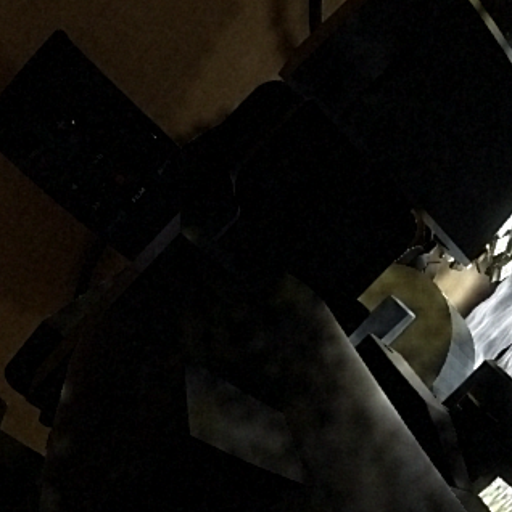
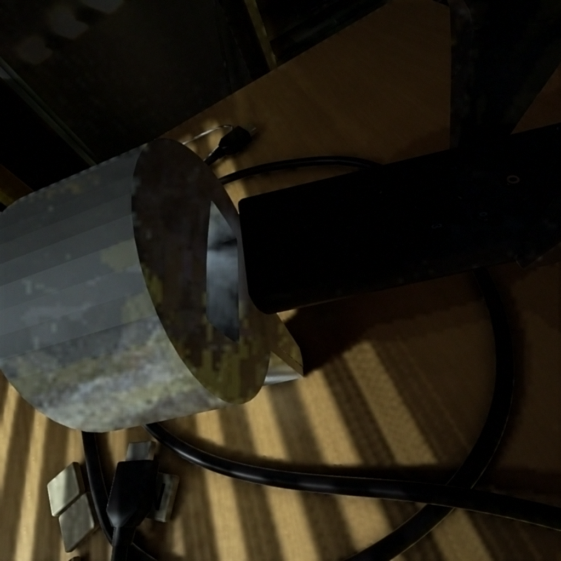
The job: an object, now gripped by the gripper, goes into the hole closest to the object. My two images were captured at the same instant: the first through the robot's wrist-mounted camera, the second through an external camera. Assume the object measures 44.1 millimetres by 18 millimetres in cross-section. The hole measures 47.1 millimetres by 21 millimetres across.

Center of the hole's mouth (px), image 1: (368, 338)
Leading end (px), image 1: (333, 337)
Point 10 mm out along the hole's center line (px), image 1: (358, 331)
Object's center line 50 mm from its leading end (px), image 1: (264, 288)
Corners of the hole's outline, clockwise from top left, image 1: (322, 355), (391, 292), (417, 318), (342, 384)
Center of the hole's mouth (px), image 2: (223, 268)
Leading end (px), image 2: (247, 257)
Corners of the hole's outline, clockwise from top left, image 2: (209, 197), (237, 236), (239, 348), (203, 317)
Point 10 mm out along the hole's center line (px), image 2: (252, 259)
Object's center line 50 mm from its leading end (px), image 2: (383, 226)
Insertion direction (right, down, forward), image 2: [-0.94, 0.27, 0.22]
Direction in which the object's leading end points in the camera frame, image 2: [-0.97, 0.22, 0.06]
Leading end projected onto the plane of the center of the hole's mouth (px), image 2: (238, 259)
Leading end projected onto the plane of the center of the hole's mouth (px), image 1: (337, 339)
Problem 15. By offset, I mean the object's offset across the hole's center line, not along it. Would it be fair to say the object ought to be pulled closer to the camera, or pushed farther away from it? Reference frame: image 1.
pulled
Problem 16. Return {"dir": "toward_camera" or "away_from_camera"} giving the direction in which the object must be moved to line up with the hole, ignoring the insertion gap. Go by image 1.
{"dir": "toward_camera"}
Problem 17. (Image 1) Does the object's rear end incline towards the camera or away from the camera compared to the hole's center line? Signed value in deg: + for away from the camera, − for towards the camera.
10
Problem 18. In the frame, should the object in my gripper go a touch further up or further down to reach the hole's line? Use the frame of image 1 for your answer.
up
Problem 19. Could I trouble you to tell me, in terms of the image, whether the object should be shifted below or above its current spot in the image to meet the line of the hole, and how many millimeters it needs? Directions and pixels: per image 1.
Above, 9.3 mm
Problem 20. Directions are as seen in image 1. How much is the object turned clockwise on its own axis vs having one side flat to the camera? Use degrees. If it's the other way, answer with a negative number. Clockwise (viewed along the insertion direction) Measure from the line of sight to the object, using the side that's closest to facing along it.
11
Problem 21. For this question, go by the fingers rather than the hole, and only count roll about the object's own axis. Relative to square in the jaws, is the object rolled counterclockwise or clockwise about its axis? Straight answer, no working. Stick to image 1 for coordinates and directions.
Counterclockwise
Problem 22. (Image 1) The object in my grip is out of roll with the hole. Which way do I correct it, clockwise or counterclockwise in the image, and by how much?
Clockwise, by 5°.
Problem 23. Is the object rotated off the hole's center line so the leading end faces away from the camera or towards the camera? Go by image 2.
Towards
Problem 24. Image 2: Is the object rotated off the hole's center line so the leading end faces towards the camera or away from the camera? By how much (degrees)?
Towards, 9 degrees
